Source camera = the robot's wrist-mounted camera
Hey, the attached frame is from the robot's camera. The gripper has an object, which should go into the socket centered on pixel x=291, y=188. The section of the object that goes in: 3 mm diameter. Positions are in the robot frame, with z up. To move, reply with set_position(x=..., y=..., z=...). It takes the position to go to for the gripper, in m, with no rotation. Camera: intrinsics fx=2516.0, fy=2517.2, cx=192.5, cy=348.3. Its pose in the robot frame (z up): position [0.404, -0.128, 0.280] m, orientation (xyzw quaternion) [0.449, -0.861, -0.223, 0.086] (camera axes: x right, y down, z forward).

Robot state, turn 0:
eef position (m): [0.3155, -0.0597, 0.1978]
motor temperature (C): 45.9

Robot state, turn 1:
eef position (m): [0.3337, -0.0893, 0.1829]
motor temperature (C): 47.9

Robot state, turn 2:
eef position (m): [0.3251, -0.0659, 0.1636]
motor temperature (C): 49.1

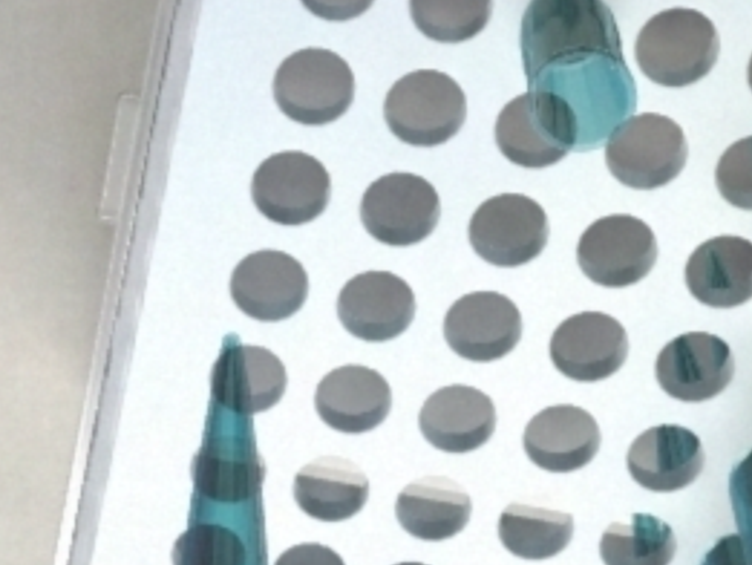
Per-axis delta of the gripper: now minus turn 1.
[-0.0086, 0.0234, -0.0193]

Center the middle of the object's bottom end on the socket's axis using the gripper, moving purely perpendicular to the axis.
set_position(x=0.3223, y=-0.0693, z=0.1636)
